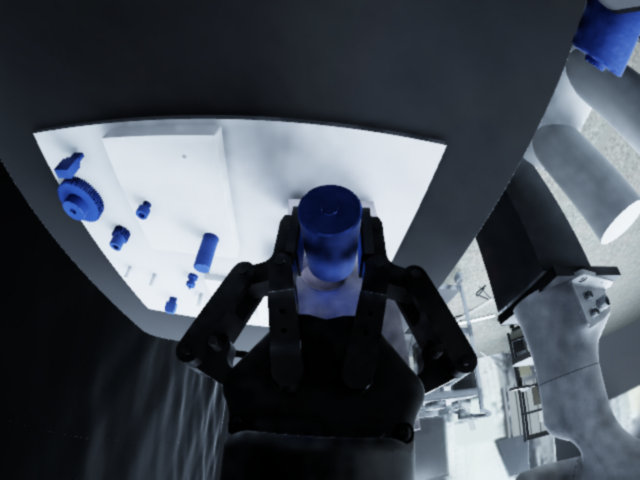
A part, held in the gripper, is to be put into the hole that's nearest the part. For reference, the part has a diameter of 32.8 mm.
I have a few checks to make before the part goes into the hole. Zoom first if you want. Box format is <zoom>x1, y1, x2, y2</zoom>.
<zoom>240, 180, 390, 330</zoom>
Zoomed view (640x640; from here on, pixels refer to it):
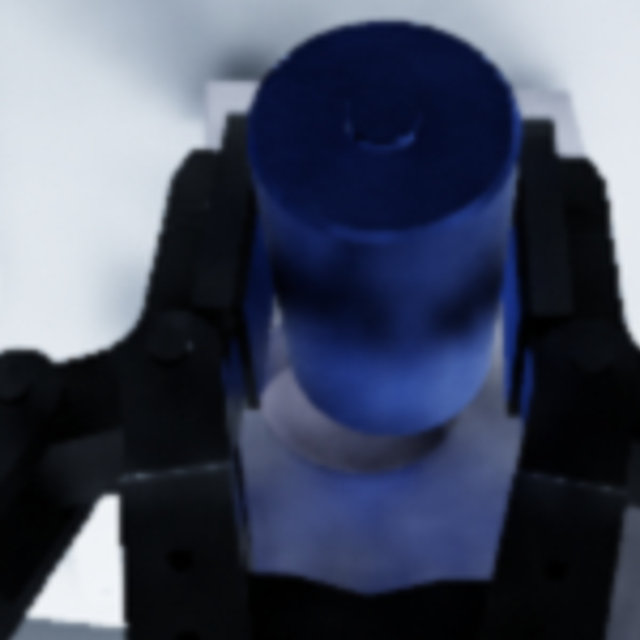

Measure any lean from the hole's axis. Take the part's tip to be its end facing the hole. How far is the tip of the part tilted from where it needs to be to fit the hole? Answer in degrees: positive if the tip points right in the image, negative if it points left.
+6.3°

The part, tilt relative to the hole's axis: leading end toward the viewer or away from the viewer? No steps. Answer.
away

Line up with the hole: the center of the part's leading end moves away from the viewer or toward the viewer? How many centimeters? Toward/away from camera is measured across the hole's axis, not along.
0.47 cm toward

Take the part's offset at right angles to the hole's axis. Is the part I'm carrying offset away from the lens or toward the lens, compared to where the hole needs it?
It's offset away from the lens.

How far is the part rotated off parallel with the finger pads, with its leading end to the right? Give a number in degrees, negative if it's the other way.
0.0

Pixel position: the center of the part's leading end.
[390, 342]

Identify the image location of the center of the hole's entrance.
[359, 380]

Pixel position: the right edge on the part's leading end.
[492, 359]

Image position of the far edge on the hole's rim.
[377, 299]

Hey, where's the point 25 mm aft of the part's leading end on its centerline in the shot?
[388, 265]

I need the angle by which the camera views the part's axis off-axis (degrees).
25.9

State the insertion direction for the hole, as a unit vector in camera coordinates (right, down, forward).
[-0.09, 0.62, 0.78]

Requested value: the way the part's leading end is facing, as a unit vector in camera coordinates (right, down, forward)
[0.05, 0.50, 0.87]

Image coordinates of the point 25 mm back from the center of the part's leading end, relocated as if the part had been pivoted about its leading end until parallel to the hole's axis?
[412, 245]

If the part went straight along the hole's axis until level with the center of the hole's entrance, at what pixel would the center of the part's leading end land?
[386, 361]
